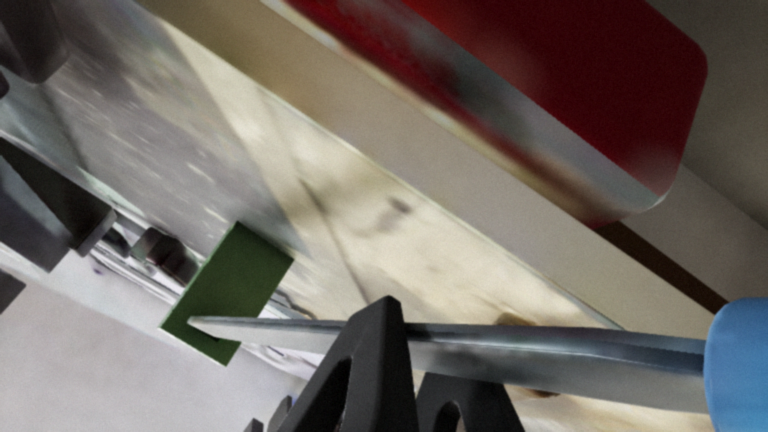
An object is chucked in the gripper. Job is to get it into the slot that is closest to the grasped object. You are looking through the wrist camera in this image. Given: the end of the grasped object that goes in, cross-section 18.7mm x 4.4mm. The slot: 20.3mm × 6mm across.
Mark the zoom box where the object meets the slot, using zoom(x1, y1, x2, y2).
zoom(160, 260, 260, 360)
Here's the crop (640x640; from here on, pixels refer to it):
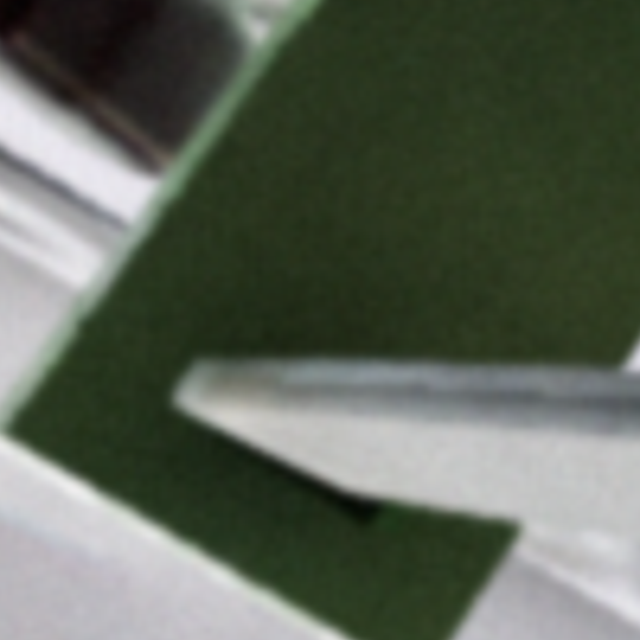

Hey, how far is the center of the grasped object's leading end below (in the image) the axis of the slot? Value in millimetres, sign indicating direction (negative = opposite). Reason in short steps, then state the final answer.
Leading end at [278, 427], slot at [315, 450]
Gap along the axis ≈ 6.6 mm
Pushed straight in, it lands at [267, 427]
Its miss has a component of 23.9 px toward the top of the picture
Scale that way ≈ 11.89 px/mm
Offset = 23.9 / 11.89 = 2.0 mm
So: -2.0

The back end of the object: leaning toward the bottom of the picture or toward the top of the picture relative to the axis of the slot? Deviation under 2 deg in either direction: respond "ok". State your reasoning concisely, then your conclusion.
Leading end at [278, 427]
50 mm back along its center line: [446, 445]
If it were straight, that would be at [378, 426]
The difference has a component of 19.0 px toward the bottom of the picture
At about 14.37 px/mm, that's 19.0 / 14.37 = 1.3 mm
Its back end leans asin(1.3 / 50) = 1° that way, so its leading end points toward the top of the picture
So: ok

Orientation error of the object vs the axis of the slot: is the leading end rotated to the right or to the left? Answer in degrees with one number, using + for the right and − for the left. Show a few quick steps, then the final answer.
Leading end at [278, 427]
50 mm back along its center line: [446, 445]
If it were straight, that would be at [378, 426]
The difference has a component of 69.6 px to the right
At about 14.42 px/mm, that's 69.6 / 14.42 = 4.8 mm
Its back end leans asin(4.8 / 50) = 6° that way, so its leading end points to the left
So: -6

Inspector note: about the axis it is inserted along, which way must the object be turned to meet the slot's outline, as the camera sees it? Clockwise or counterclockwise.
clockwise

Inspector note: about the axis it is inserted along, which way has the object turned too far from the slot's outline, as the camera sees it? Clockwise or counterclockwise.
counterclockwise

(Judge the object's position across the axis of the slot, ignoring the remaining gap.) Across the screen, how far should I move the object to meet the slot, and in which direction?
4.1 mm to the right

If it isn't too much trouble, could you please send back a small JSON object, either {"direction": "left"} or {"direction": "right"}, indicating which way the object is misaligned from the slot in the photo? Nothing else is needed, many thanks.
{"direction": "left"}

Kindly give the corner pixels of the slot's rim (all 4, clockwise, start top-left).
[235, 358], [435, 481], [395, 542], [192, 419]

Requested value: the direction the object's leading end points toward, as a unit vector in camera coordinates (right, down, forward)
[-0.53, 0.15, 0.83]

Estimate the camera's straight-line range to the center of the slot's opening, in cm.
30.7 cm

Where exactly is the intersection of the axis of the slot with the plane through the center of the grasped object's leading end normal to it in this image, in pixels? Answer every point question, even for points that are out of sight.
[327, 451]
